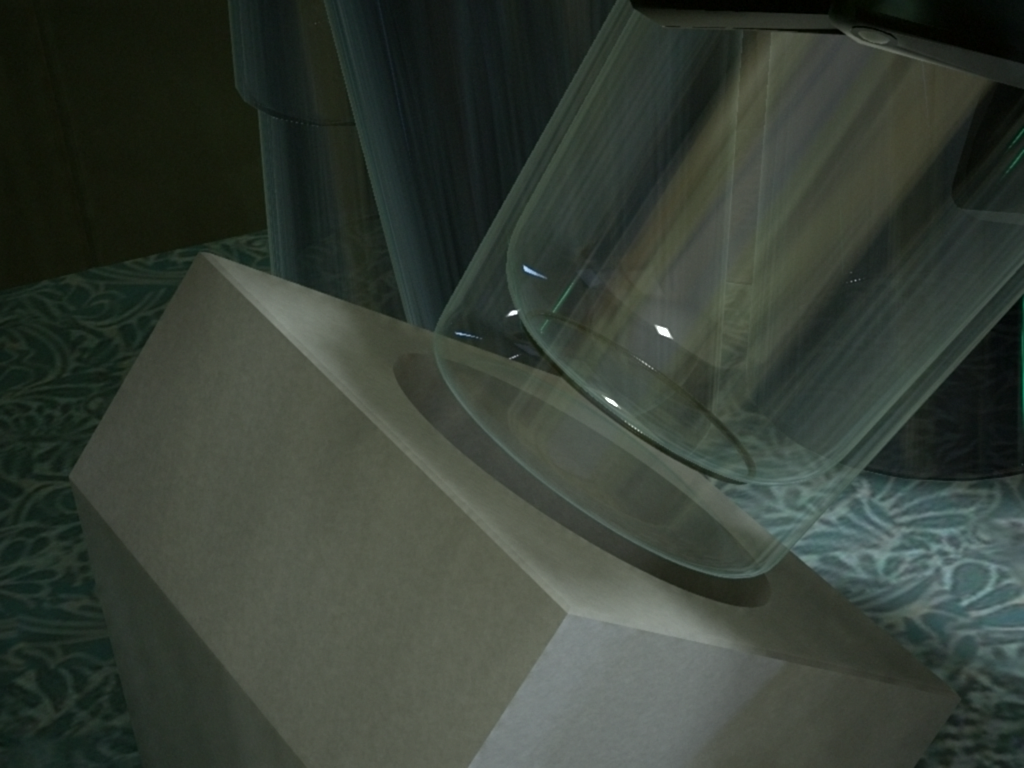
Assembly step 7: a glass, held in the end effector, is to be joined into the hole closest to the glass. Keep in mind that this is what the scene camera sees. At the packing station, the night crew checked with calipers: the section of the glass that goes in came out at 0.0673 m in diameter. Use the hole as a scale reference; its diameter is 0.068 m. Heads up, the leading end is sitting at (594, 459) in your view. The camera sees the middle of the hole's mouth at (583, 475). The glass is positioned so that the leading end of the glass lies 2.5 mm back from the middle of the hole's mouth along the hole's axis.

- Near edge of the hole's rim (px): (554, 520)
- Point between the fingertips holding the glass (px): (785, 52)
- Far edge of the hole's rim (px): (607, 438)
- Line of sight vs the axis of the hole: 77 degrees
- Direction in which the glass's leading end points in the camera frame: [-0.55, 0.80, 0.25]
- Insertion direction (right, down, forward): [-0.52, 0.83, 0.20]
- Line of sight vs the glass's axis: 75 degrees
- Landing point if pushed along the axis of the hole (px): (585, 473)
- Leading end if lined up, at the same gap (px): (592, 461)
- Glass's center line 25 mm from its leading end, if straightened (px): (680, 324)
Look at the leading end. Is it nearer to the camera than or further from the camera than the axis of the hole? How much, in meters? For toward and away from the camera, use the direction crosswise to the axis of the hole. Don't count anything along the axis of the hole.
0.0018 m further
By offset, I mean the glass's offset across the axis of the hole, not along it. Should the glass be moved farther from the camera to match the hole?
No
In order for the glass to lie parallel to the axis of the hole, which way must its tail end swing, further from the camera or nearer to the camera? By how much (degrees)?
3 degrees further
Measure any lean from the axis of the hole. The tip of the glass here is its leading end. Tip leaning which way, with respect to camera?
Away from the camera.
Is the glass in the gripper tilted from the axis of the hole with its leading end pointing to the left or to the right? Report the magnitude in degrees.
3 degrees left
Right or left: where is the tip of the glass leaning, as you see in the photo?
left
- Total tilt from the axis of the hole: 4 degrees
